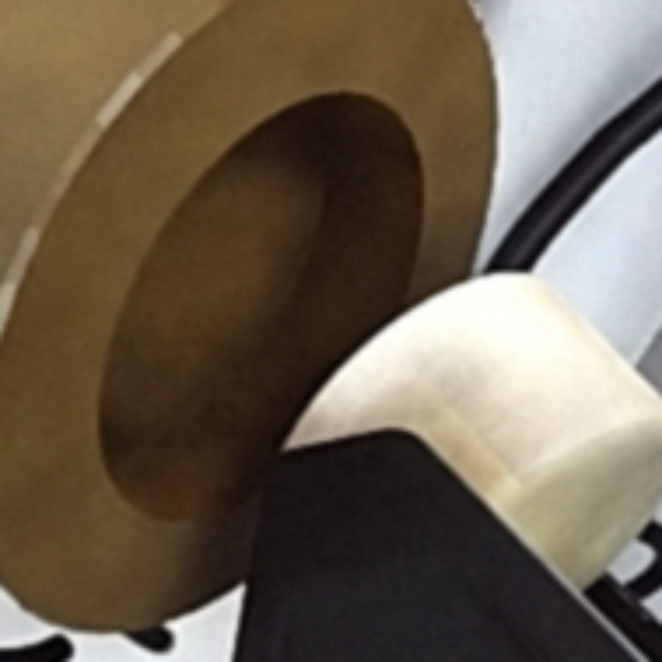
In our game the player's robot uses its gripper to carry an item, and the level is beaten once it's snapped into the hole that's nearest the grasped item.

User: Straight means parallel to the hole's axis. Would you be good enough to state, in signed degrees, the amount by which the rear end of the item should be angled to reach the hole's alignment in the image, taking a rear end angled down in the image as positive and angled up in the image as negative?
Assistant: -16°
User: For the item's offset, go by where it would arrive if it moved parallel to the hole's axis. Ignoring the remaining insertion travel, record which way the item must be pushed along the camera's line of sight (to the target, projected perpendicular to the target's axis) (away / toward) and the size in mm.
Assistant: Toward, 18.0 mm
